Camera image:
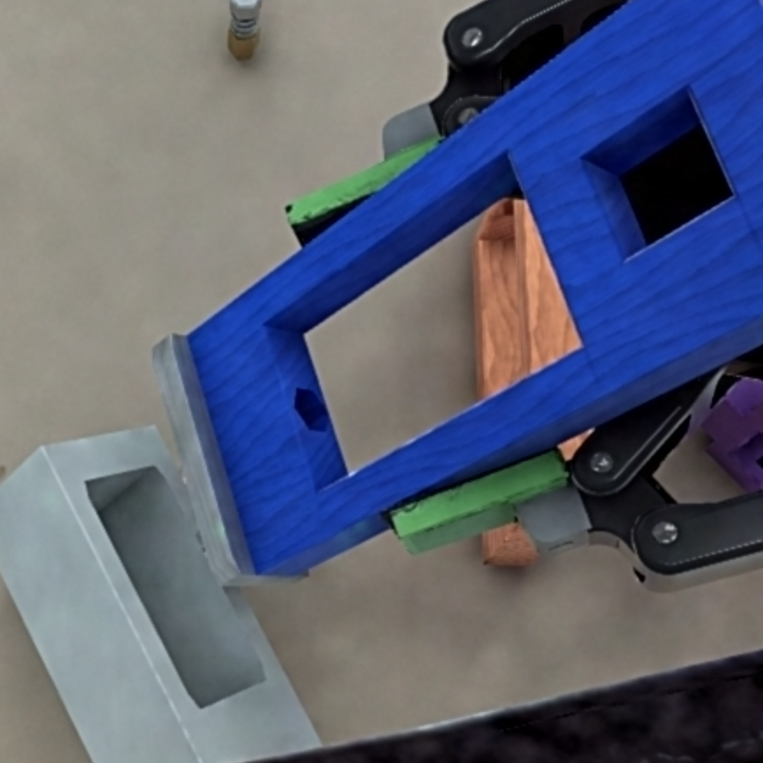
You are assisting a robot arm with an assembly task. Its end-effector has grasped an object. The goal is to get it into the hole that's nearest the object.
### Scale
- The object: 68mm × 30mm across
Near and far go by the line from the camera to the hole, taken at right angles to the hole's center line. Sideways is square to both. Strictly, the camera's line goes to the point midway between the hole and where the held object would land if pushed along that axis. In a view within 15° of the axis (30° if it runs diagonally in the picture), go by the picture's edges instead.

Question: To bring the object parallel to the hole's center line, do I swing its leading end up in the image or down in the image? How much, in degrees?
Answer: down, 5°
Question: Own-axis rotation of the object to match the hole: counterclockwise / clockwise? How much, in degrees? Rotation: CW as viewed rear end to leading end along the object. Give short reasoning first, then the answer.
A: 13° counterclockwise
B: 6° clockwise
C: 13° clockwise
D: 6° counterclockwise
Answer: Across its leading end, its midline runs from x=186, y=354 to x=254, y=586
Matched to the hole, that would run from x=167, y=353 to x=272, y=584
So it's rolled about 13° clockwise
Final answer: A
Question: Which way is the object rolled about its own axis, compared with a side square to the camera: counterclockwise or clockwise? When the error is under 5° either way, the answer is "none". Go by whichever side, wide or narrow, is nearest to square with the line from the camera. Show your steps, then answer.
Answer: Across its leading end, its midline runs from x=186, y=354 to x=254, y=586
Square to the camera, that would run from x=152, y=357 to x=285, y=576
So it's rolled about 25° clockwise
Final answer: clockwise
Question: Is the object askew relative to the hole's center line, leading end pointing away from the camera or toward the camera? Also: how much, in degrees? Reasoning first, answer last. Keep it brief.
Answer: If it were straight, the object would be seen about 53° from end-on
It's seen about 54° from end-on
Its rear end leans 54 - 53 = 1° away from the camera, so its leading end points toward the camera
Final answer: toward, 1°
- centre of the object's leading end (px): x=219, y=467
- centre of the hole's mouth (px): x=176, y=581
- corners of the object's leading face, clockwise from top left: x=147, y=346, x=223, y=361, x=291, y=587, x=214, y=586
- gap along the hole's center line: 29.6 mm
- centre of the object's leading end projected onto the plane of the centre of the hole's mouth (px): x=152, y=519
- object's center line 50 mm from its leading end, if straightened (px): x=354, y=362
